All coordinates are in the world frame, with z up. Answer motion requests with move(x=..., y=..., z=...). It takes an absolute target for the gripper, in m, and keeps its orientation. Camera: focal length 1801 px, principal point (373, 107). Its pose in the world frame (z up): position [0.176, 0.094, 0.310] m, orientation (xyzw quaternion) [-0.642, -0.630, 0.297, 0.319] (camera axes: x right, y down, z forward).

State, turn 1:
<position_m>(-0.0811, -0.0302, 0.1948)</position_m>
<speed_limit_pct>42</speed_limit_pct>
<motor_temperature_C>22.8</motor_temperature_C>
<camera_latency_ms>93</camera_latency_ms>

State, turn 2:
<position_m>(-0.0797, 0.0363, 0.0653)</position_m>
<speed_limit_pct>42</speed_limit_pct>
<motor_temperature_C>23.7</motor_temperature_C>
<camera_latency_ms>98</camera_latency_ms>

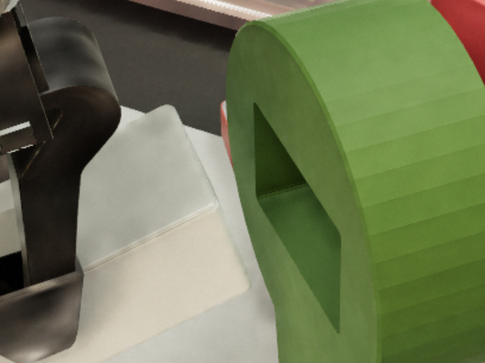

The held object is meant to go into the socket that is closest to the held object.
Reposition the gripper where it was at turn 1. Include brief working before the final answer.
Now at (-0.0797, 0.0363, 0.0653)
Move by (-0.0014, -0.0665, 0.1295)
x: -0.0797 - 0.0014 = -0.0811
y: 0.0363 - 0.0665 = -0.0302
z: 0.0653 + 0.1295 = 0.1948
Final answer: move(x=-0.0811, y=-0.0302, z=0.1948)
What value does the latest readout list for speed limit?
42%
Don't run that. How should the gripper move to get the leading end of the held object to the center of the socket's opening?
move(x=-0.0736, y=0.0522, z=0.0642)
